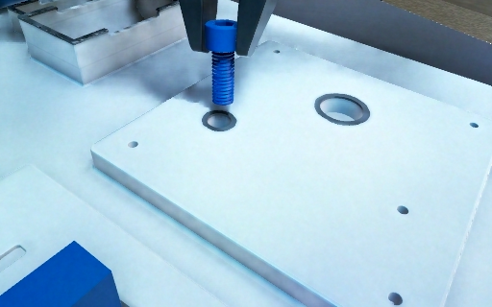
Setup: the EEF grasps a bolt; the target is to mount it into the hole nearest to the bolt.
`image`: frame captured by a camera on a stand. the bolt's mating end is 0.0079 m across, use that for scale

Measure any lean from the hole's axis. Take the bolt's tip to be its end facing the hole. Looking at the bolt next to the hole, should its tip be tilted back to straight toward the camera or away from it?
Its tip should be tilted back away from the camera.
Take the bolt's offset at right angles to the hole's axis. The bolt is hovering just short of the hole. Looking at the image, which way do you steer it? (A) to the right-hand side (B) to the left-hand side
B
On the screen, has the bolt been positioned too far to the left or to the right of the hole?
It has been positioned too far to the right.
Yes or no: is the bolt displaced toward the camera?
No
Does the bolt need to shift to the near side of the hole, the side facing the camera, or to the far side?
near
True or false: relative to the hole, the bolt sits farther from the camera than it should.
True
